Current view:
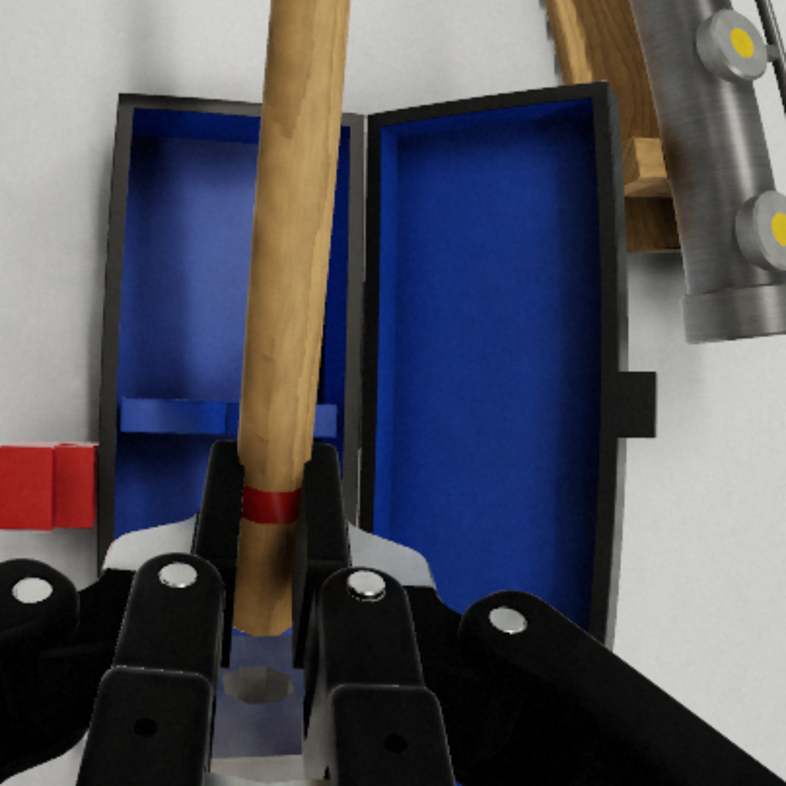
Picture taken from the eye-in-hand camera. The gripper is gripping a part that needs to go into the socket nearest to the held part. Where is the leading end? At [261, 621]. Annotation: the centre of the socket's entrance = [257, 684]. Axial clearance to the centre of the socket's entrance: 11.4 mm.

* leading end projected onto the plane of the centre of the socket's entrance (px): [257, 672]
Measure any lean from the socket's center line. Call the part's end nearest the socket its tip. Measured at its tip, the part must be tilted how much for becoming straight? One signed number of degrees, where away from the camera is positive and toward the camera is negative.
-4°
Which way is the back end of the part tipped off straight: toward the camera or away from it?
The back end is tipped toward the camera.
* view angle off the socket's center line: 58°
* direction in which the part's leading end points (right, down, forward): [-0.08, 0.96, 0.28]
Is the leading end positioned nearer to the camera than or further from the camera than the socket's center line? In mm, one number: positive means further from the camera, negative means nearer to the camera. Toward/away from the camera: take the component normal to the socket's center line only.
4.2
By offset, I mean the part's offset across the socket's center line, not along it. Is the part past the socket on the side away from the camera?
Yes
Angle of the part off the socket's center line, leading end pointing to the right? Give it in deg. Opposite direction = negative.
-1
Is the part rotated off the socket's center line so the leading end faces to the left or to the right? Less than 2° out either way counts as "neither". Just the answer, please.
neither
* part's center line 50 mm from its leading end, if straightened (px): [278, 356]
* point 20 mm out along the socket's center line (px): [263, 590]
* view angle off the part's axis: 59°
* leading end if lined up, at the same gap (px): [260, 632]
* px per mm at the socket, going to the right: 5.3
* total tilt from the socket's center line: 4°
